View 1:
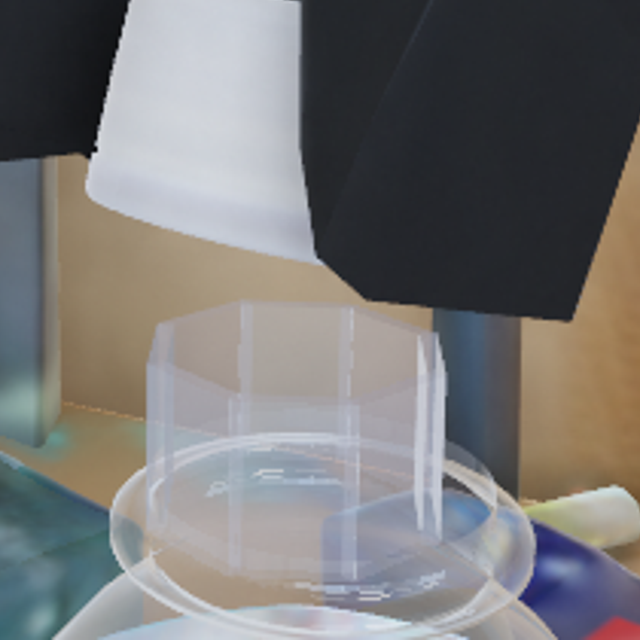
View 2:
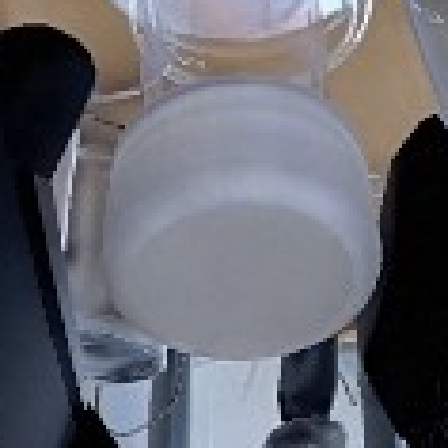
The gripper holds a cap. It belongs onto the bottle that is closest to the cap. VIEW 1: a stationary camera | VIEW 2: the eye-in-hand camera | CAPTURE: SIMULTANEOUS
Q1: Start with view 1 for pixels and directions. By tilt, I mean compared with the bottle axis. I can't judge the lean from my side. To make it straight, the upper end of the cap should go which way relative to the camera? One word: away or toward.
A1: toward

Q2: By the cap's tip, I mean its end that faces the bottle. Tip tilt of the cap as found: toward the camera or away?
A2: As found, the tip is tilted 10.2° toward the camera.

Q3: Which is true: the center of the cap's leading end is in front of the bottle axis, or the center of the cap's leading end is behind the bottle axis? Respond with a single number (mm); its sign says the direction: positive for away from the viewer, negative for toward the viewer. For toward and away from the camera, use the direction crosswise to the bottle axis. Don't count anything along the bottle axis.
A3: -2

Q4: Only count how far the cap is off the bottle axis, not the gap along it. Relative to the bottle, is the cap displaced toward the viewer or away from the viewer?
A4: Toward the viewer
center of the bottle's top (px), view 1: [295, 348]
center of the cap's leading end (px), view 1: [273, 231]
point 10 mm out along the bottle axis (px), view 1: [298, 225]
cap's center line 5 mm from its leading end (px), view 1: [286, 168]
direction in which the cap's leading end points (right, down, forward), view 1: [-0.21, 0.98, 0.01]
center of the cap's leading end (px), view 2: [238, 176]
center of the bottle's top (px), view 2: [236, 99]
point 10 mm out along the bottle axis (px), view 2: [238, 164]
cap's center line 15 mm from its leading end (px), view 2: [241, 269]
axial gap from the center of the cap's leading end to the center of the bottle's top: 10 mm
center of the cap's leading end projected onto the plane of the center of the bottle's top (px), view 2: [236, 112]
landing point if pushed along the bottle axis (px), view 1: [270, 354]
